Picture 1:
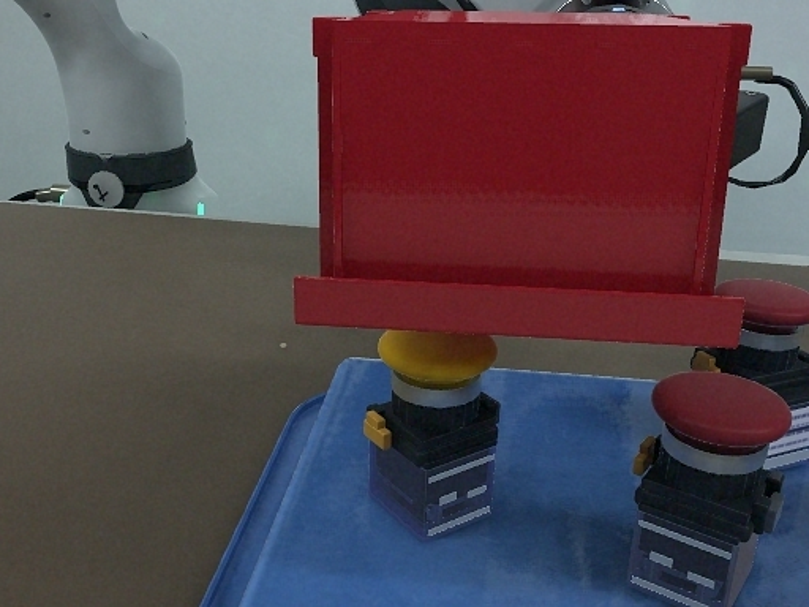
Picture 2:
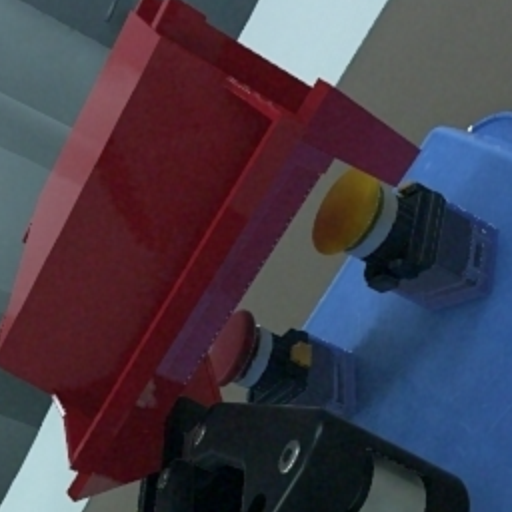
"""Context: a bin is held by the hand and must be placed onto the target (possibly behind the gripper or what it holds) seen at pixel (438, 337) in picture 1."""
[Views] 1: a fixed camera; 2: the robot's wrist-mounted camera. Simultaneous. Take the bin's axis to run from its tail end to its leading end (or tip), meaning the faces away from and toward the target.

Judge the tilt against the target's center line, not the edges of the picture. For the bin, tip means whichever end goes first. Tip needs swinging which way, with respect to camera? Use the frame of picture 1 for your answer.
Away from the camera.

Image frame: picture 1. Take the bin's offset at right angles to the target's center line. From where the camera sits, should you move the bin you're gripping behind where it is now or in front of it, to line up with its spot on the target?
In front

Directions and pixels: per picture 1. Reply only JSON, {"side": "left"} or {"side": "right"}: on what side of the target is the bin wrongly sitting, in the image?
{"side": "right"}

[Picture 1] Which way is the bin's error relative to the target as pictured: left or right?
Right

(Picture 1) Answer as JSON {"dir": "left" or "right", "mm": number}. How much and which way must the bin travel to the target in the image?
{"dir": "left", "mm": 22.6}
